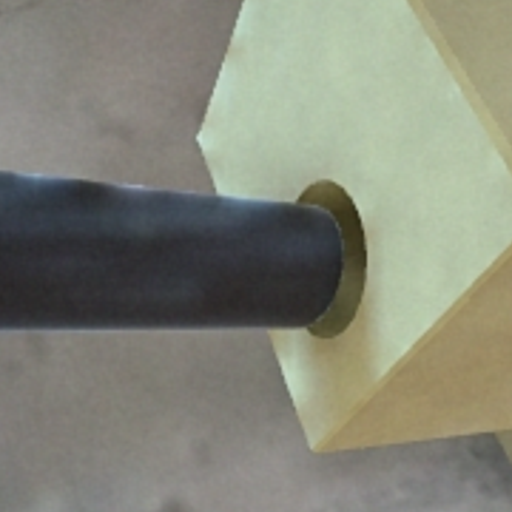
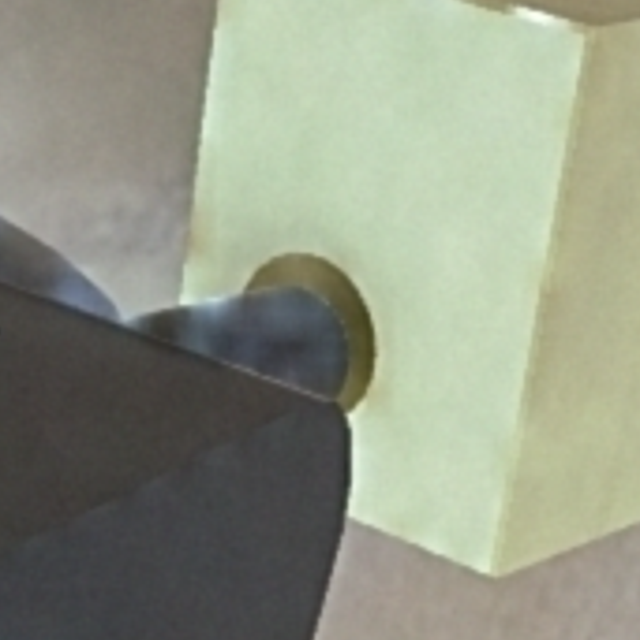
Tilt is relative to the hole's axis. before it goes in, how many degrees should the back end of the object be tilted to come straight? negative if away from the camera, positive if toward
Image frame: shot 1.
-5°
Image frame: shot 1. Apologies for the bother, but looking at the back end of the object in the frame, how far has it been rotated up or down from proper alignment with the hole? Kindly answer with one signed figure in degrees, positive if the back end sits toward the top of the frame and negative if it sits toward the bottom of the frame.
+8°
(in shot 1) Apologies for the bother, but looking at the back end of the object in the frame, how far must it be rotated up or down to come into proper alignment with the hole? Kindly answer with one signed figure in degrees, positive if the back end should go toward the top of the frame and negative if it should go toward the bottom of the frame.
-8°
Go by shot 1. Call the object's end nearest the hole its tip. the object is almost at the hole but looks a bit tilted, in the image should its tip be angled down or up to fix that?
its tip should be angled up.
